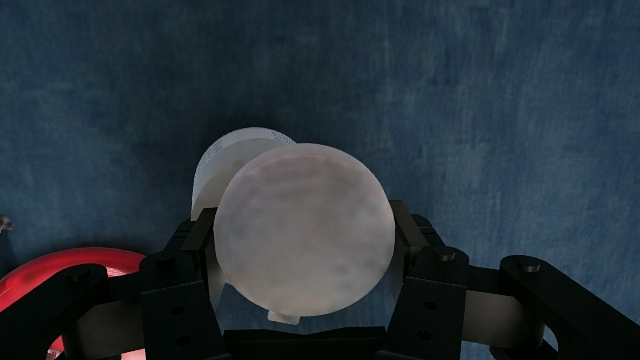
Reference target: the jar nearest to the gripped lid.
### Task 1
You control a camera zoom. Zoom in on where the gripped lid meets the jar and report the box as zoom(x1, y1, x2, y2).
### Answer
zoom(130, 30, 460, 360)
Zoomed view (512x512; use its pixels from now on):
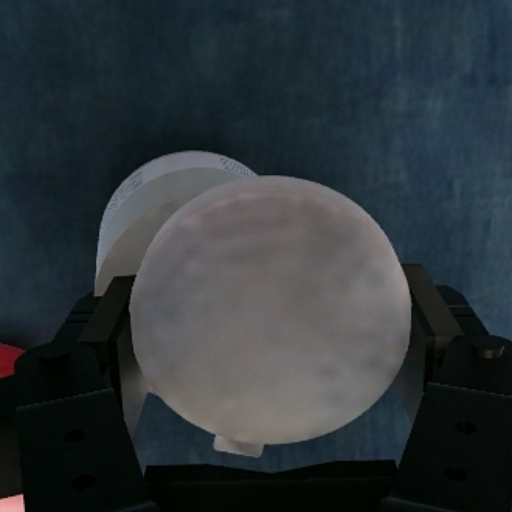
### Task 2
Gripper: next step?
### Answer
Swing the gripped lid's back end 11 deg right, pivoting on its leading end. Shift the gripped lid 11.4 mm left and 1.6 mm away from the camera. Then push it straight on.
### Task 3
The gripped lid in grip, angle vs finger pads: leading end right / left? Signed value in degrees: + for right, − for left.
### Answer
0
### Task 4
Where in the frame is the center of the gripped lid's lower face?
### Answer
(271, 303)
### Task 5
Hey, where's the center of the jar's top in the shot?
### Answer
(211, 303)
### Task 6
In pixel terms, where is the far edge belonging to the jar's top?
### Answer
(246, 395)
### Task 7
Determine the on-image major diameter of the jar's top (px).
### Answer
230
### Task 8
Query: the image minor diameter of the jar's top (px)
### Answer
206
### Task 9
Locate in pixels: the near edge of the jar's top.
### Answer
(171, 200)
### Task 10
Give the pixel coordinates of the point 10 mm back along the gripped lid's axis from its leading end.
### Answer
(271, 327)
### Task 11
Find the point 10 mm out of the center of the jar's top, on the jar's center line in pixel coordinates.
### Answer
(216, 324)
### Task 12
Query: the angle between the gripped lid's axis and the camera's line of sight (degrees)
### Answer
26
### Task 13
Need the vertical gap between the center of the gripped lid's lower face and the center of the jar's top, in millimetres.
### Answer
13.1
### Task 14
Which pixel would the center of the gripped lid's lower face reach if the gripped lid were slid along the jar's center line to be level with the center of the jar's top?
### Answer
(259, 278)
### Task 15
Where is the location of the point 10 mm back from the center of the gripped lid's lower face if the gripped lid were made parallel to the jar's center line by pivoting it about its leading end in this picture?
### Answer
(281, 325)
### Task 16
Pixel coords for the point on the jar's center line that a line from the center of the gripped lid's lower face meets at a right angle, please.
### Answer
(218, 330)
